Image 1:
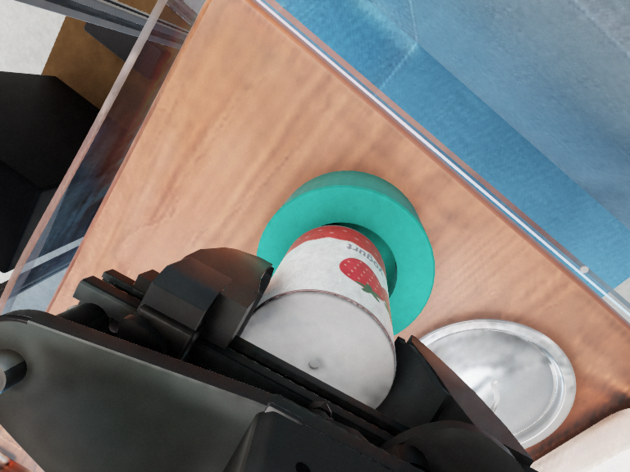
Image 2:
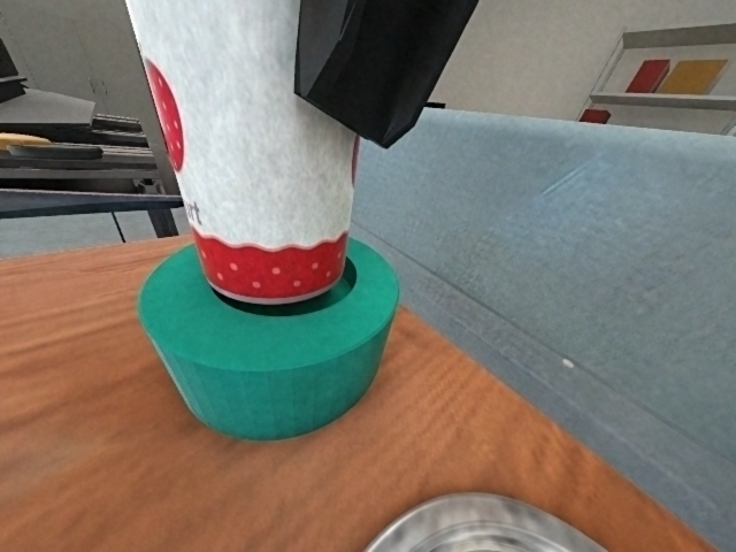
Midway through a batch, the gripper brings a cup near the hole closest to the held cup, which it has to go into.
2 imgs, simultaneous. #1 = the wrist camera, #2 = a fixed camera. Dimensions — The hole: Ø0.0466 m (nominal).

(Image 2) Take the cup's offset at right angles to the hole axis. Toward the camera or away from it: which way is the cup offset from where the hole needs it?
Away
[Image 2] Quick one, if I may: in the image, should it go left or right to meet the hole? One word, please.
right
